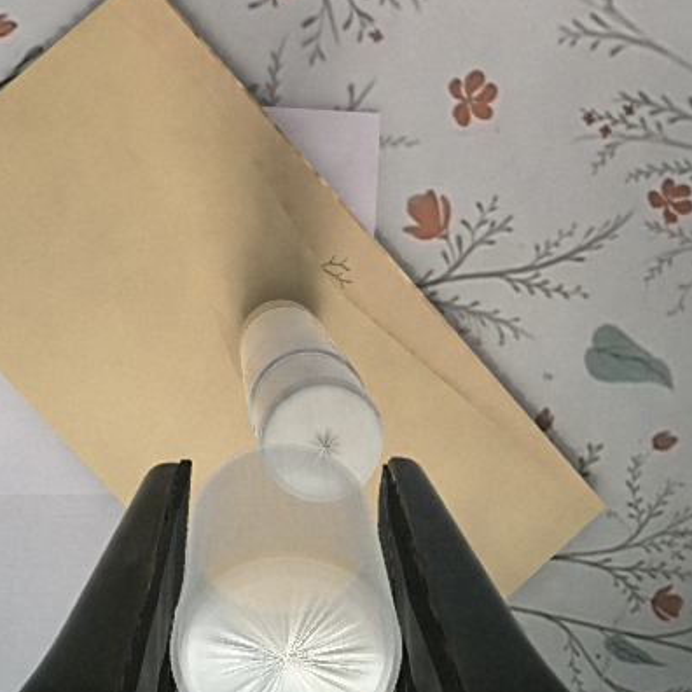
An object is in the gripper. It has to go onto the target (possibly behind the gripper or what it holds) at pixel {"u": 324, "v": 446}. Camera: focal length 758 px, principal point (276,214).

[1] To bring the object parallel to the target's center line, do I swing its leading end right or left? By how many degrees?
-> Left, 5°

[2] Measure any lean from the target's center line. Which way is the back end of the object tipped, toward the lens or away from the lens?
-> Away from the lens

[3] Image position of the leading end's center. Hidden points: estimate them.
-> (281,530)

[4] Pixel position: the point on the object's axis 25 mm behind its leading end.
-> (286,658)

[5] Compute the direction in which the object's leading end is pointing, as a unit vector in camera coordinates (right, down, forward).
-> [-0.01, -0.14, 0.99]

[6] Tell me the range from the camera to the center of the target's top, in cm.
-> 14.3 cm

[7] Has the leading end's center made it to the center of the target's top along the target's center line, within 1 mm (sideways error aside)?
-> No

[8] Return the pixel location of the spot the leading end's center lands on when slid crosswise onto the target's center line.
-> (355,519)

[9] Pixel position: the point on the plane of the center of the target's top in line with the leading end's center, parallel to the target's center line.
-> (267,454)

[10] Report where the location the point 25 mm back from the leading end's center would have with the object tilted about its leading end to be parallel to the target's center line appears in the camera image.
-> (302,637)
